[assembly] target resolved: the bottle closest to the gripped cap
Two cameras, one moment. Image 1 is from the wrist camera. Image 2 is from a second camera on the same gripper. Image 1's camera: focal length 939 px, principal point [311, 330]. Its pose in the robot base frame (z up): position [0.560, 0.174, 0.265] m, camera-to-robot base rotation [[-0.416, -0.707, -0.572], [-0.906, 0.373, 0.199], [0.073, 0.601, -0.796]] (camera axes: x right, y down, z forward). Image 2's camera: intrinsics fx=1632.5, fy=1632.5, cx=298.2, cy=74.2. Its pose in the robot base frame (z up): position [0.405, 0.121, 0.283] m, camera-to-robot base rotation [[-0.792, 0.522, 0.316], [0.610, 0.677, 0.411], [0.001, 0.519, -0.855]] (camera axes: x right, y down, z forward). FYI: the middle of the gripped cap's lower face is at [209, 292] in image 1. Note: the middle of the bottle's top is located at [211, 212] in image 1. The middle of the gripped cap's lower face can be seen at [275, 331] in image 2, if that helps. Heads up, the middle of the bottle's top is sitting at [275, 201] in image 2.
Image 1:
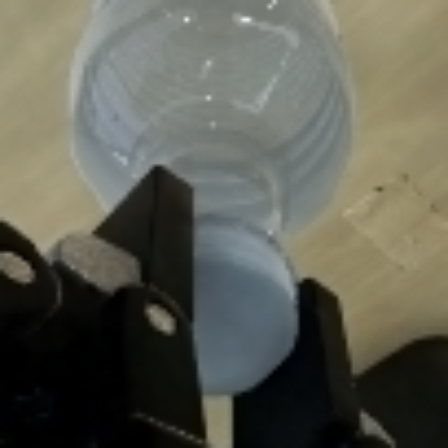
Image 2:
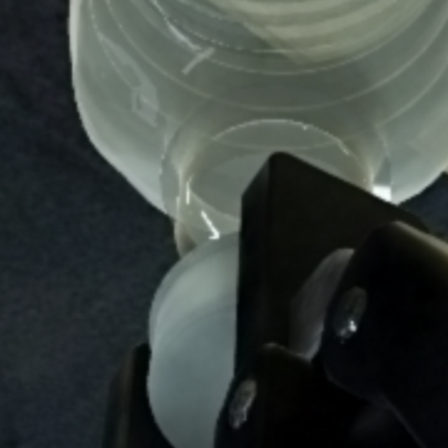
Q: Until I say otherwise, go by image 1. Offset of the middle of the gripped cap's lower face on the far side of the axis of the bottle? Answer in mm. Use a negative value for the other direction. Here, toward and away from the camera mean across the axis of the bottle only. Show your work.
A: Image 1: leading end at [209, 292], bottle at [211, 212]
Image 2: leading end at [275, 331], bottle at [275, 201]
Let g be the gap along the axis, d the offset away from image 1's camera, and s the offset to the right in image 1
s ≈ 0.1 mm
In image 1 it looks 13.2 mm out along the axis: 0.5 g + 0.87 d = 13.2
In image 2 it looks 15.1 mm out along the axis: 0.58 g - 0.13 d - 0.8 s = 15.1
Solving: g = 26.2 mm, d = 0.1 mm
So: 0.1
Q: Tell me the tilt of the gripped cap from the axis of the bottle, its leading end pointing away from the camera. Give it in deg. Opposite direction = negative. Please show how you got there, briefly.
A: If it were straight, the gripped cap would be seen about 35° from end-on
It's seen about 32° from end-on
Its rear end leans 35 - 32 = 3° nearer to the camera, so its leading end points further from the camera
So: 3
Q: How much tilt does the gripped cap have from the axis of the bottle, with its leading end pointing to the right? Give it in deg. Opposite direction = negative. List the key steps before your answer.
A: Leading end at [209, 292]
10 mm back along its center line: [212, 325]
If it were straight, that would be at [208, 327]
The difference has a component of 3.3 px to the right
At about 6.4 px/mm, that's 3.3 / 6.4 = 0.5 mm
Its rear end leans asin(0.5 / 10) = 3° that way, so its leading end points to the left
So: -3
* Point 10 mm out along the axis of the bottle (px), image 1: [210, 240]
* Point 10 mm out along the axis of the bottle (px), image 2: [274, 248]
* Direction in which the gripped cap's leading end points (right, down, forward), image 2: [0.05, -0.48, 0.88]
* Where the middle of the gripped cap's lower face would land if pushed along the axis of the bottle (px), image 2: [277, 200]
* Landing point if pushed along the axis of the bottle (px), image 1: [211, 214]
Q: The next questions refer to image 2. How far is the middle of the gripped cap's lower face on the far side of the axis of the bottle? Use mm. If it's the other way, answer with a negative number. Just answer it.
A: -0.1
